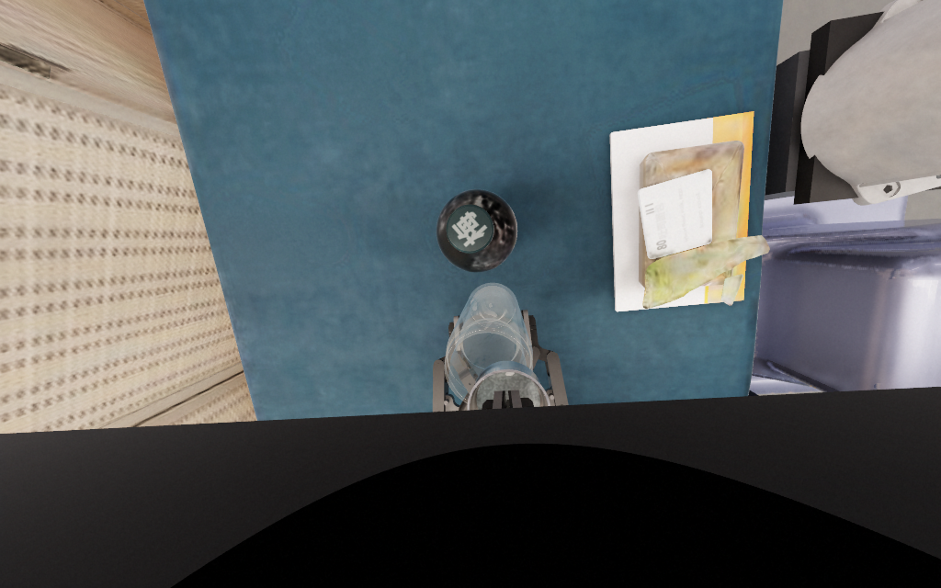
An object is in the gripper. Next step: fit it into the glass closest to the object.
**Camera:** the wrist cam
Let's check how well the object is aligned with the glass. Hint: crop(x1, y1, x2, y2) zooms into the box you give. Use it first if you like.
crop(400, 270, 630, 500)
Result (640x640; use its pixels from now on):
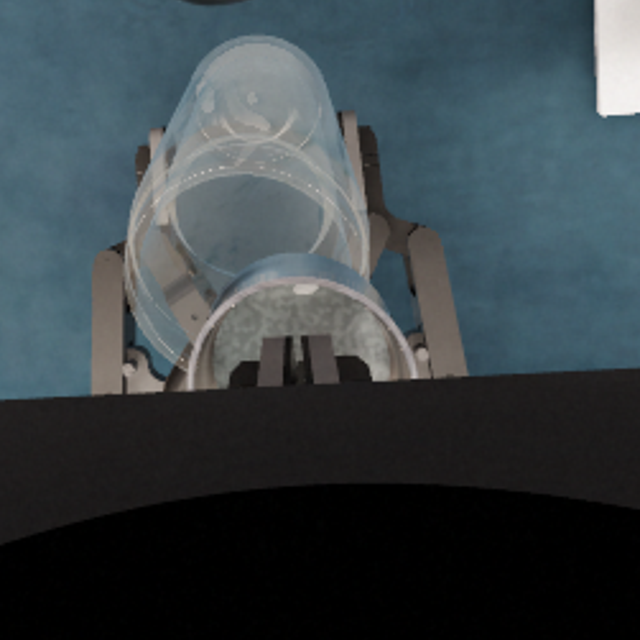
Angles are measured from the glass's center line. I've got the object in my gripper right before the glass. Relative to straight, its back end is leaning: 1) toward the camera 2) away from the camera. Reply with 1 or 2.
1
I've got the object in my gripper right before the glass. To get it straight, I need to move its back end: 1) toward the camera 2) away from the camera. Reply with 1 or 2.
2
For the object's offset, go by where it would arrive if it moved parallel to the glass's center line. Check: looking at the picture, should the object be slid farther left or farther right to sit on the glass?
Farther left
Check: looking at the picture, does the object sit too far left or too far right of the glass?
Too far right
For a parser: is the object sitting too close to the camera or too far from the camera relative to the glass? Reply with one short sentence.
It is too far from the camera.
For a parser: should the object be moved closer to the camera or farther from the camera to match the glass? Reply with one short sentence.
It should be moved closer to the camera.
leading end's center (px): [299, 345]
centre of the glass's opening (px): [244, 278]
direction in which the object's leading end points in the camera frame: [0.11, -0.09, 0.99]
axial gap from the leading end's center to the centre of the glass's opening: 3 mm
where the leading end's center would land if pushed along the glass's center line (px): [298, 339]
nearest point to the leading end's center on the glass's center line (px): [244, 284]
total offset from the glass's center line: 21 mm
